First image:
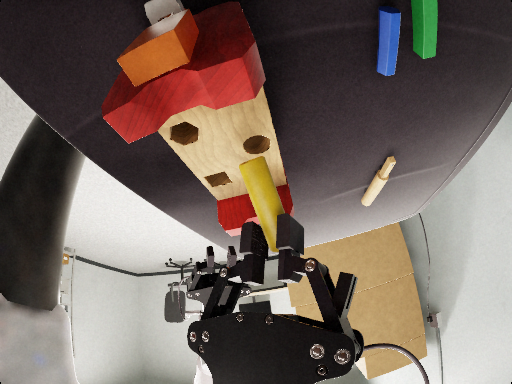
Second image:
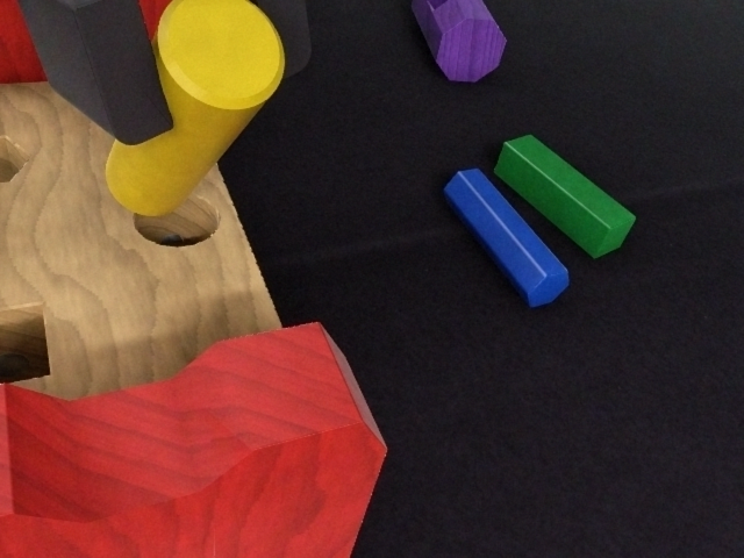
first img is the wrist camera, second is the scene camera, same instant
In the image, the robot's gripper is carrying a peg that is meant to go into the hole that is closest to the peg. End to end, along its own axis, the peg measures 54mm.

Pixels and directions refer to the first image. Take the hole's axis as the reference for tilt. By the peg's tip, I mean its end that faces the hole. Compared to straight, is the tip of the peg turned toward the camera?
Yes
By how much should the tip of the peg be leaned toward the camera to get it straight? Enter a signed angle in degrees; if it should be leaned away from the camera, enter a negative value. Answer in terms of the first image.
-35°
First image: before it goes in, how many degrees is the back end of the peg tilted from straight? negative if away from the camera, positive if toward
-35°
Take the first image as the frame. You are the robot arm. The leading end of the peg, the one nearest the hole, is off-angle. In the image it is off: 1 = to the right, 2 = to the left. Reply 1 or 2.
2
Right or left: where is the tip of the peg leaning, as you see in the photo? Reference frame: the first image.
left
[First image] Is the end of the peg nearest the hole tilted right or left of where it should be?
left
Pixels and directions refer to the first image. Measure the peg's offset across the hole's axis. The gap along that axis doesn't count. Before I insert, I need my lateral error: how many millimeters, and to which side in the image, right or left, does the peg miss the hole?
4.8 mm, left
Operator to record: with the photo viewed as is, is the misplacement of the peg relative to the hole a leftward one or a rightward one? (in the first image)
Leftward
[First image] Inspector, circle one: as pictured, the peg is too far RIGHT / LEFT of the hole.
Left
